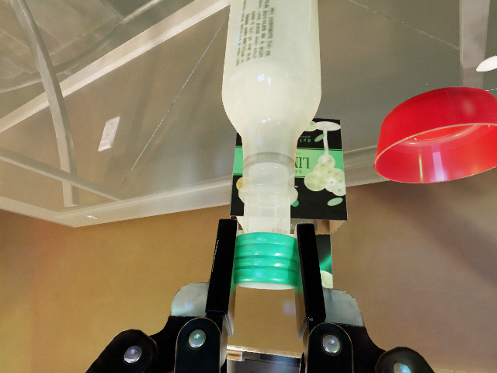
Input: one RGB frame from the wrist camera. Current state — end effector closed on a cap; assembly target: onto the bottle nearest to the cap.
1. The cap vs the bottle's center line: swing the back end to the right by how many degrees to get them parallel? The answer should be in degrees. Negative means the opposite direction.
0

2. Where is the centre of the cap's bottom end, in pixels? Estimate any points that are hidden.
(266, 239)

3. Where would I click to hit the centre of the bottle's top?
(266, 232)

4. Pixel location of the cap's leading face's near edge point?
(266, 231)

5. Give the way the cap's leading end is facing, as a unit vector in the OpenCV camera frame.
[0.06, -0.92, 0.39]

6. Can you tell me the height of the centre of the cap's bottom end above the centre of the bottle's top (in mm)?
3.9

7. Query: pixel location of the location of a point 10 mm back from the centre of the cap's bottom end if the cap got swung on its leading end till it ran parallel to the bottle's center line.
(265, 265)

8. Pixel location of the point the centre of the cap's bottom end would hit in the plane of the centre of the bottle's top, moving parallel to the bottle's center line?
(266, 230)
